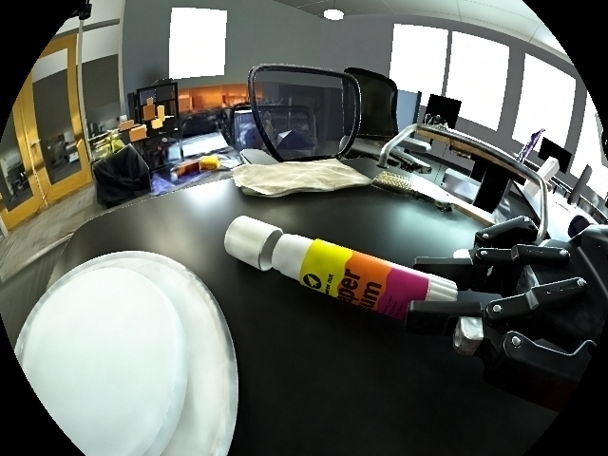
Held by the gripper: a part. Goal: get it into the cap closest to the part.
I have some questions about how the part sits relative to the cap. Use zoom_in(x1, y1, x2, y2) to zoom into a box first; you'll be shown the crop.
zoom_in(230, 150, 460, 380)
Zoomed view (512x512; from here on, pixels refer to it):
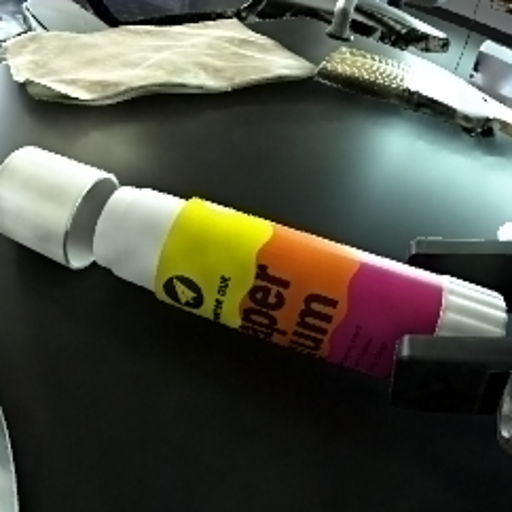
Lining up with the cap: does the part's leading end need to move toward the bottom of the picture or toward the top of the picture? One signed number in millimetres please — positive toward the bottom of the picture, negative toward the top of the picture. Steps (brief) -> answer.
Leading end at (114, 225), cap at (94, 222)
Gap along the axis ≈ 7.1 mm
Pushed straight in, it lands at (93, 216)
Its miss has a component of 4.9 px toward the top of the picture
Scale that way ≈ 3.39 px/mm
Offset = 4.9 / 3.39 = 1.4 mm
Answer: 1.4
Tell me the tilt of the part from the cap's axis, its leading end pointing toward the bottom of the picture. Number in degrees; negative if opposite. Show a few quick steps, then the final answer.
Leading end at (114, 225)
50 mm back along its center line: (282, 284)
If it were straight, that would be at (280, 289)
The difference has a component of 5.3 px toward the top of the picture
At about 3.85 px/mm, that's 5.3 / 3.85 = 1.4 mm
Its back end leans asin(1.4 / 50) = 2° that way, so its leading end points toward the bottom of the picture
Answer: 2
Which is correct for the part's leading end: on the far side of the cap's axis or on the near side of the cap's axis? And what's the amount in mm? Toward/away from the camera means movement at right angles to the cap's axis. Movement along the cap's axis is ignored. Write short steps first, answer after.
Leading end at (114, 225), cap at (94, 222)
Gap along the axis ≈ 7.1 mm
Pushed straight in, it lands at (93, 216)
Its miss has a component of 2.9 px to the near side
Scale that way ≈ 1.47 px/mm
Offset = 2.9 / 1.47 = 2.0 mm
Answer: Near side, 2.0 mm
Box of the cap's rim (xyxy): [66, 177, 118, 266]
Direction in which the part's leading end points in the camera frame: [-0.90, -0.28, 0.34]
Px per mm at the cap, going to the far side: 1.5
